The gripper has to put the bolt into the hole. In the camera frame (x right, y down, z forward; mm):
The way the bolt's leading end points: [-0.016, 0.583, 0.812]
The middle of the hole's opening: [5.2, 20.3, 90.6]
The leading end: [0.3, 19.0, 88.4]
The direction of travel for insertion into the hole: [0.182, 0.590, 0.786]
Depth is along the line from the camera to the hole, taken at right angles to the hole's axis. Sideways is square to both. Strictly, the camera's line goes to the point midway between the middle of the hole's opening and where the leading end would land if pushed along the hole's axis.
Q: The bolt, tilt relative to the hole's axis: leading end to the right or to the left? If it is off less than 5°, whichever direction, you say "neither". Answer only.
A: Left
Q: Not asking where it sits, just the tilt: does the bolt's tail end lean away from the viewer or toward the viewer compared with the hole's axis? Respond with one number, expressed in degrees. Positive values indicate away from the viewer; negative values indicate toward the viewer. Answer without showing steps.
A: -5
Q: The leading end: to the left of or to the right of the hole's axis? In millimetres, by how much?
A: 4 mm left
